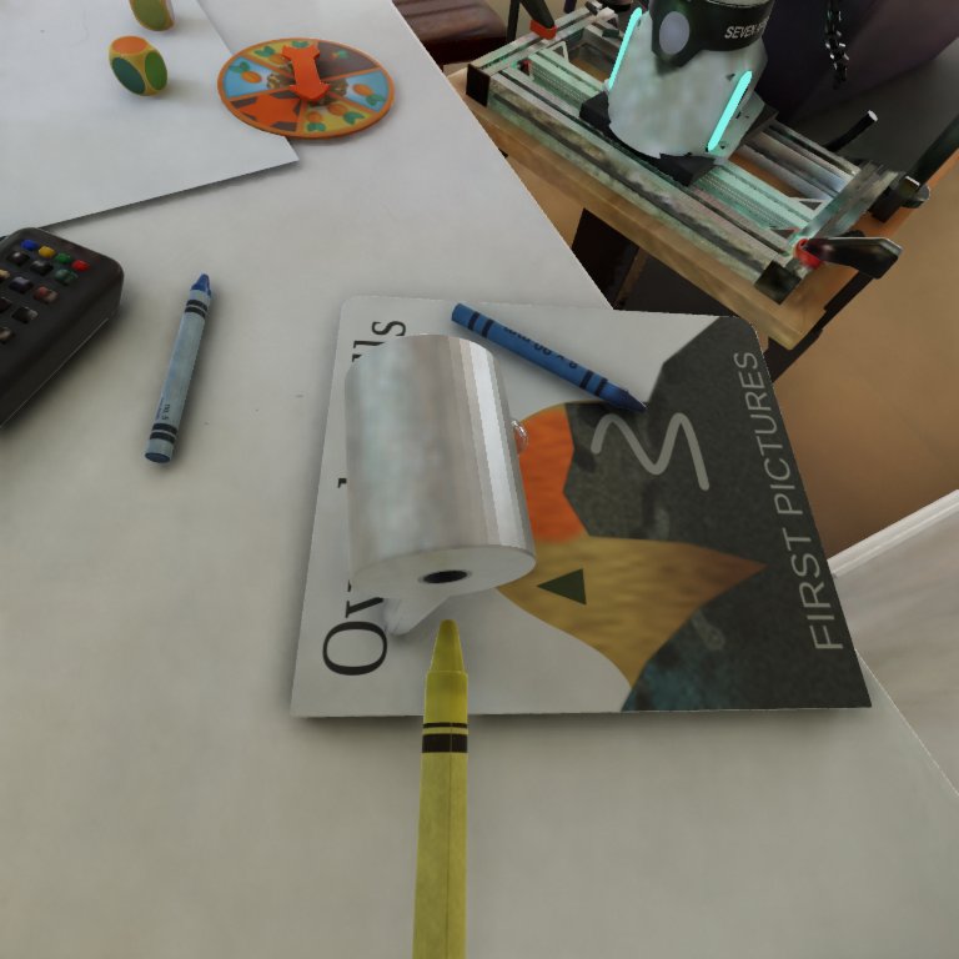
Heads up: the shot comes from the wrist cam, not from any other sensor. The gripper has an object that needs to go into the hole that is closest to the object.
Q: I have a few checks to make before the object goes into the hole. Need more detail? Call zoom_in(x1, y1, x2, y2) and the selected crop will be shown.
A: zoom_in(330, 510, 610, 790)
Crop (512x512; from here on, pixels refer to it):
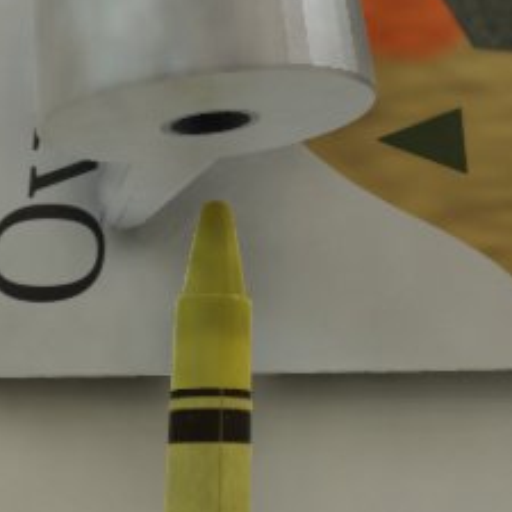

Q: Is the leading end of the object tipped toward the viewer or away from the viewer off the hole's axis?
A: Away

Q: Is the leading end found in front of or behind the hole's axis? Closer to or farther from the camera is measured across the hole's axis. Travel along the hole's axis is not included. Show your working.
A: Leading end at [216, 200], hole at [210, 123]
Gap along the axis ≈ 7.5 mm
Pushed straight in, it lands at [209, 133]
Its miss has a component of 9.4 px away from the viewer
Scale that way ≈ 2.2 px/mm
Offset = 9.4 / 2.2 = 4.3 mm
Final answer: Behind

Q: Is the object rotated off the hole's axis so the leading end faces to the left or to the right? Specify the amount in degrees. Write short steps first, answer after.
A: Leading end at [216, 200]
20 mm back along its center line: [210, 405]
If it were straight, that would be at [237, 403]
The difference has a component of 26.7 px to the left
At about 10.18 px/mm, that's 26.7 / 10.18 = 2.6 mm
Its tail end leans asin(2.6 / 20) = 7° that way, so its leading end points to the right
Final answer: 7° right

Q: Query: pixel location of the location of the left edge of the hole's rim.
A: [169, 128]

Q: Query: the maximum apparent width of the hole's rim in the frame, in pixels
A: 82

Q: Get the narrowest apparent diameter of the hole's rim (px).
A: 20

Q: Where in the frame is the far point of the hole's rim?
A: [211, 133]
